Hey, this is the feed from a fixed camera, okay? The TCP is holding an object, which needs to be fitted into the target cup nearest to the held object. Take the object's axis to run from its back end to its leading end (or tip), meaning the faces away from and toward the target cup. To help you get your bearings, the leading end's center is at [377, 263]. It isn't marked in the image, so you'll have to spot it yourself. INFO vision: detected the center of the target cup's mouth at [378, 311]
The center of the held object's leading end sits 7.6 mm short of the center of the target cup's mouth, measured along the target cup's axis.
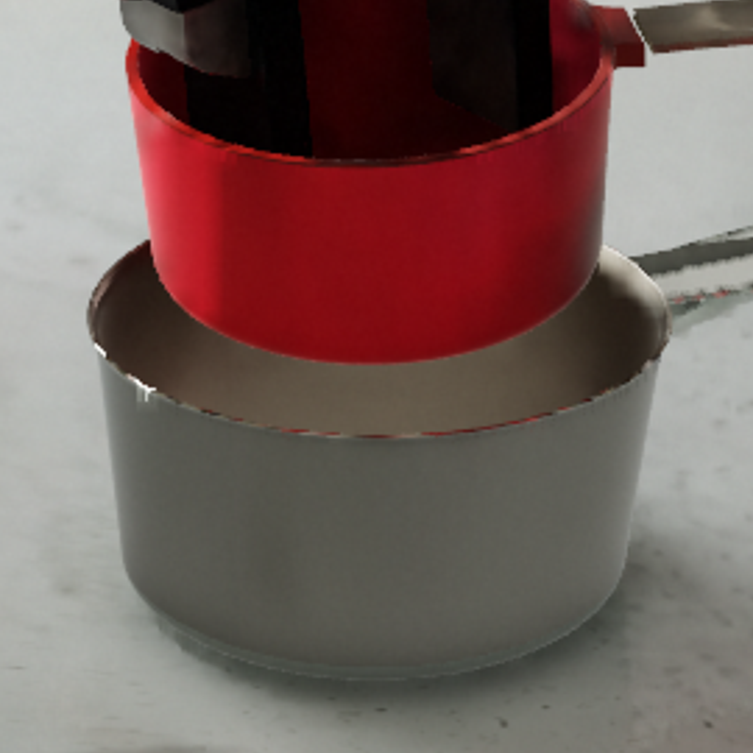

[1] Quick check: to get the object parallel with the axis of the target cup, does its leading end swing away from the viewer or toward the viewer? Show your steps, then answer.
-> If it were straight, the object would be seen about 65° from end-on
It's seen about 61° from end-on
Its back end leans 65 - 61 = 4° toward the viewer, so its leading end points away from the viewer
Answer: Toward

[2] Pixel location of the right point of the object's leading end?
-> [596, 259]

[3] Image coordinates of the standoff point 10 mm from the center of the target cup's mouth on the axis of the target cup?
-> [379, 251]

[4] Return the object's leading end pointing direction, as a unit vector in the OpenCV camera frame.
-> [0.07, 0.85, 0.52]

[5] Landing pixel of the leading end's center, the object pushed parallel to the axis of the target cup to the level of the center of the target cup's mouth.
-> [376, 308]

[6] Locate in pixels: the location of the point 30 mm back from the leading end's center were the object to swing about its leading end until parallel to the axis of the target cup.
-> [380, 81]
